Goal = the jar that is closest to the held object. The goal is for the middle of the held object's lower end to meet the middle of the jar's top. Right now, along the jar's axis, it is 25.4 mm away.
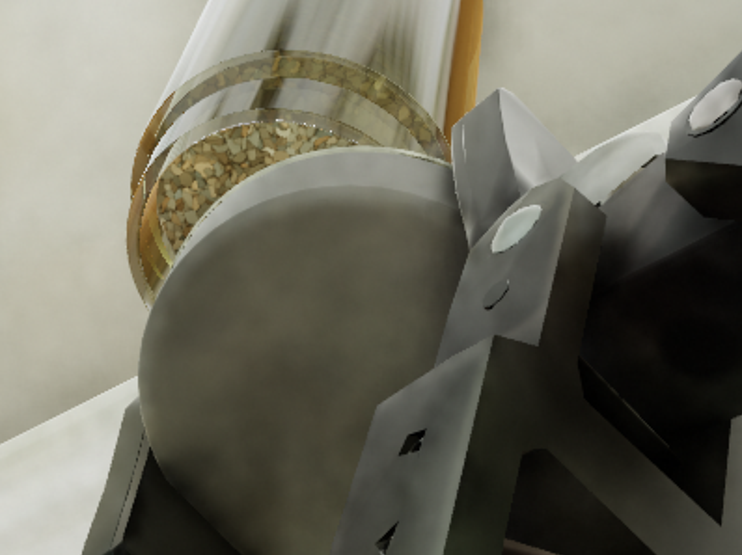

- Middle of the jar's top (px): (281, 257)
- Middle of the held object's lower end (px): (367, 348)
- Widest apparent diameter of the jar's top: 321 px
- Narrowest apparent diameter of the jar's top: 275 px
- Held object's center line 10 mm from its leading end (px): (357, 387)
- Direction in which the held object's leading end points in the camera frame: [0.15, -0.39, 0.91]
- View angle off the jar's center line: 30 degrees
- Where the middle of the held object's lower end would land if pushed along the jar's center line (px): (386, 235)
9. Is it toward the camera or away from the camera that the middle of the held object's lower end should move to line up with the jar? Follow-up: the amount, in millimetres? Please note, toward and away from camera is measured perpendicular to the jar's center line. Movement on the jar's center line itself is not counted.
Away, 6.1 mm
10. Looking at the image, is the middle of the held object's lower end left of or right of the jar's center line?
Right
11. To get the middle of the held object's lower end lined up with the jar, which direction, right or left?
Left
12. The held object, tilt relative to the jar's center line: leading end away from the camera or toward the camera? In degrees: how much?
Away, 9 degrees
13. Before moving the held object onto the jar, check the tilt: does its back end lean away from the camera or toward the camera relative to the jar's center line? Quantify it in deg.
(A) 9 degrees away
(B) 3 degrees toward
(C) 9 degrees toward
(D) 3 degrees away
C
